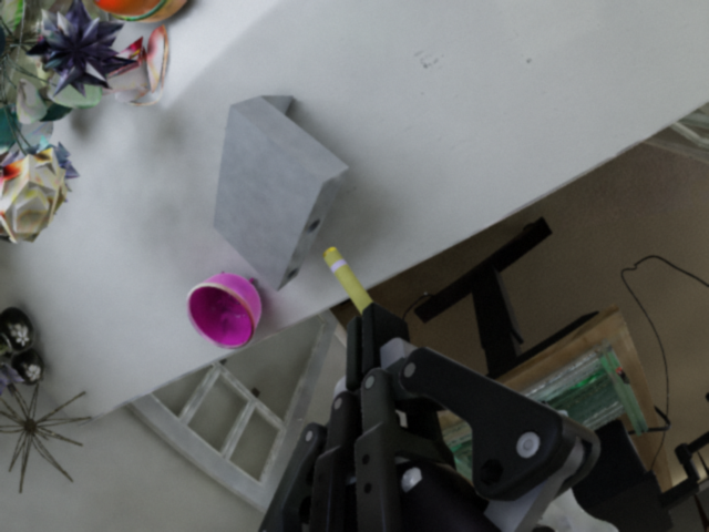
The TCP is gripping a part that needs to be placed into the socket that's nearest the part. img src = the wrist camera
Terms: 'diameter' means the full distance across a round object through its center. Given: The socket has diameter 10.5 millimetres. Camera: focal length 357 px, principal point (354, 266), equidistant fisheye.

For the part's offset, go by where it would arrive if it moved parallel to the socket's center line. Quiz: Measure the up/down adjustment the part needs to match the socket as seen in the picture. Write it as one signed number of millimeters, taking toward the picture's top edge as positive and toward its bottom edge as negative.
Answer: +4 mm
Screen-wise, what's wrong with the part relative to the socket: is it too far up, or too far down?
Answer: It's too far down on the screen.
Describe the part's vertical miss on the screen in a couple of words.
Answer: Too far down
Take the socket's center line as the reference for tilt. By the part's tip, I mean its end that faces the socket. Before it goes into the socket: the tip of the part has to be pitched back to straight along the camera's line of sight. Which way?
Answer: Toward the lens
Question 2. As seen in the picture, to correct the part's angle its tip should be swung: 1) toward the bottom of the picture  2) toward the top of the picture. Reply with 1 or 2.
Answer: 1
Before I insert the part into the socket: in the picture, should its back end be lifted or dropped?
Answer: Lifted
